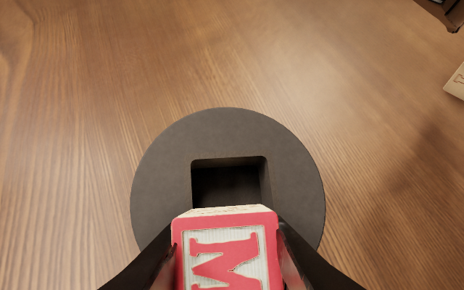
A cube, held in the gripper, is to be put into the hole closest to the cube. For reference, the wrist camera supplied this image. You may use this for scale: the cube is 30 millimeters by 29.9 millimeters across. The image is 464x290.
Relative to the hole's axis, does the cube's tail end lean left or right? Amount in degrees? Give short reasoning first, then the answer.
Leading end at [229, 246]
30 mm back along its center line: [227, 269]
If it were straight, that would be at [244, 250]
The difference has a component of 16.3 px left
At about 3.61 px/mm, that's 16.3 / 3.61 = 4.5 mm
Its tail end leans asin(4.5 / 30) = 9° that way, so its leading end points right
Answer: left, 9°
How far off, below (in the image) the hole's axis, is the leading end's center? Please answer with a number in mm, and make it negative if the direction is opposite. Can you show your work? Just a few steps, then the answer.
Leading end at [229, 246], hole at [232, 196]
Gap along the axis ≈ 10.9 mm
Pushed straight in, it lands at [225, 245]
Its miss has a component of 49.4 px down in the image
Scale that way ≈ 2.43 px/mm
Offset = 49.4 / 2.43 = 20.3 mm
Answer: 20.3
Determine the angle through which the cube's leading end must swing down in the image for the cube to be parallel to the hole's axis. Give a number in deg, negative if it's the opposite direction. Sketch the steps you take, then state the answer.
Leading end at [229, 246]
30 mm back along its center line: [227, 269]
If it were straight, that would be at [244, 250]
The difference has a component of 18.9 px down in the image
At about 3.94 px/mm, that's 18.9 / 3.94 = 4.8 mm
Its tail end leans asin(4.8 / 30) = 9° that way, so its leading end points up in the image
Answer: 9
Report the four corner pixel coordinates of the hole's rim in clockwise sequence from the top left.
[190, 159], [266, 155], [277, 234], [194, 243]
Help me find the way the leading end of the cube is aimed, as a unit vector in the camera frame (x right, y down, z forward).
[0.00, 0.15, 0.99]
